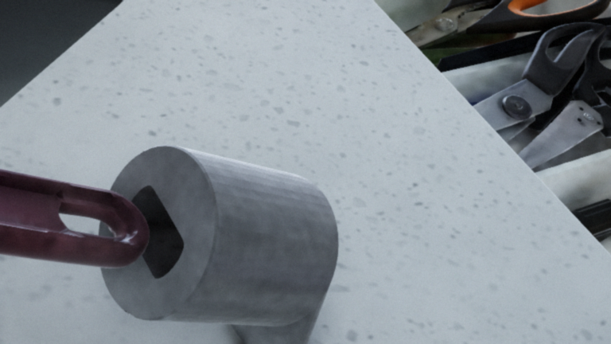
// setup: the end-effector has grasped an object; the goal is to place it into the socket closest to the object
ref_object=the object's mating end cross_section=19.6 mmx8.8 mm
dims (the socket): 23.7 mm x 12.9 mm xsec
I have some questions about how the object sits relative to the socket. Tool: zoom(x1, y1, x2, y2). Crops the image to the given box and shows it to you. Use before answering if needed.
zoom(0, 70, 230, 300)
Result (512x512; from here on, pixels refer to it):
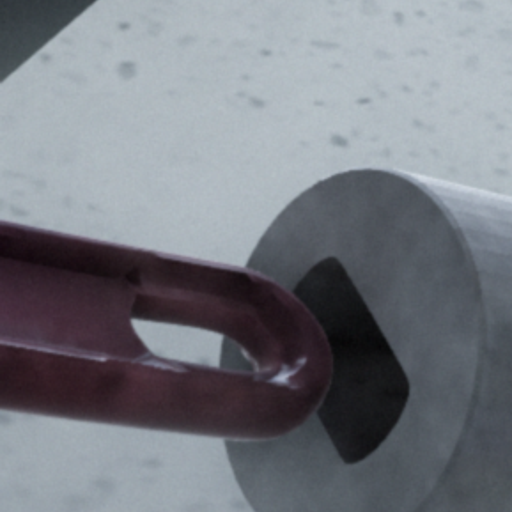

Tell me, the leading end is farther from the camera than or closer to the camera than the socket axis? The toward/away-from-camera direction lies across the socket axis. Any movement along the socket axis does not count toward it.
farther

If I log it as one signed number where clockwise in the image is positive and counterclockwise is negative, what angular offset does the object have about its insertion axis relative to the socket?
10°

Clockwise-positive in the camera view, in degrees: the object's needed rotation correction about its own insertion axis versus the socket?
-10°

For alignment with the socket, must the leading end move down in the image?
no

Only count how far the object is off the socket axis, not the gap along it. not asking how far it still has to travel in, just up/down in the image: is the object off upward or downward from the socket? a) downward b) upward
a

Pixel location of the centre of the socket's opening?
[340, 358]

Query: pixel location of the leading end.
[315, 365]

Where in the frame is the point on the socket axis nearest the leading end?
[324, 355]

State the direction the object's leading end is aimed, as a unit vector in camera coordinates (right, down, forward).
[0.64, 0.17, 0.75]

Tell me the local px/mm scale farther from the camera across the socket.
6.1

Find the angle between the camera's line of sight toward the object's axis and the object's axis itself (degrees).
50°

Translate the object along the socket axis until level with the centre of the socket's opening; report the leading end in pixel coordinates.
[331, 367]

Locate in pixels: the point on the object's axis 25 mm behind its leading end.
[120, 334]

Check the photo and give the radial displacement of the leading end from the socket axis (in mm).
1.7 mm
